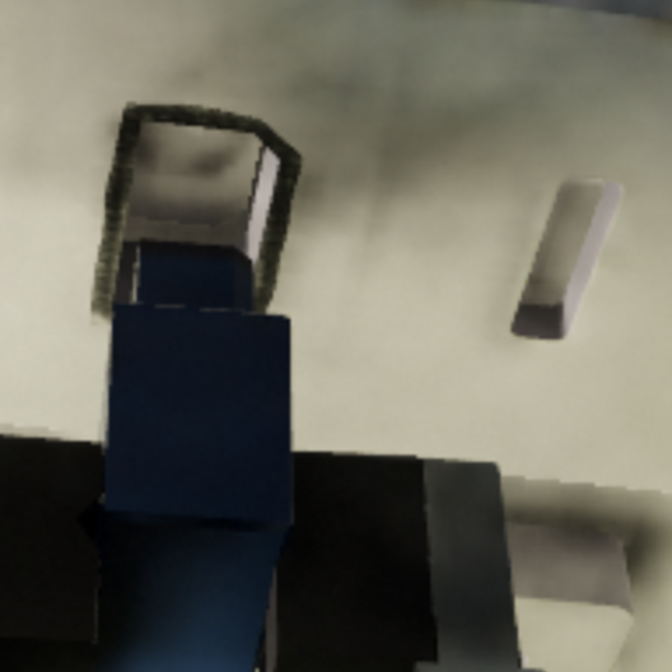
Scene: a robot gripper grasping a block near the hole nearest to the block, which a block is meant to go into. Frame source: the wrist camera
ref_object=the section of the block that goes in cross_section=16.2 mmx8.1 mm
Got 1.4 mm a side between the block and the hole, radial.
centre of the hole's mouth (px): (194, 228)
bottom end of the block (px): (186, 317)
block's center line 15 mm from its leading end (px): (181, 489)
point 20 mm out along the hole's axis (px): (191, 421)
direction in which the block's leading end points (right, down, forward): [0.02, -0.78, 0.62]
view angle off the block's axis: 51°
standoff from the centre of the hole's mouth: 12.3 mm
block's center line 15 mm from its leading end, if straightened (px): (183, 474)

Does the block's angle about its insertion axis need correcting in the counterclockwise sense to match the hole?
No.

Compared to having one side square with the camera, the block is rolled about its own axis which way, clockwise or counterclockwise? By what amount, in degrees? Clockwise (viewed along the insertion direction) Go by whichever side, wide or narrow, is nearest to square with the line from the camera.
clockwise, 5°

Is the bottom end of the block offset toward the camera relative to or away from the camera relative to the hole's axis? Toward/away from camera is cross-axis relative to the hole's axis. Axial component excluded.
toward

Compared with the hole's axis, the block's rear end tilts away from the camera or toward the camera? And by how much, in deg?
away, 6°

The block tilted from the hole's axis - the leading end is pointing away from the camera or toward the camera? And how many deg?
toward, 6°

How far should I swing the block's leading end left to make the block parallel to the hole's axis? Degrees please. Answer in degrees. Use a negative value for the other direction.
0

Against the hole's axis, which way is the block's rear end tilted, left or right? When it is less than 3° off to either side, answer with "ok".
ok
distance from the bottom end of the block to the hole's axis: 2.7 mm
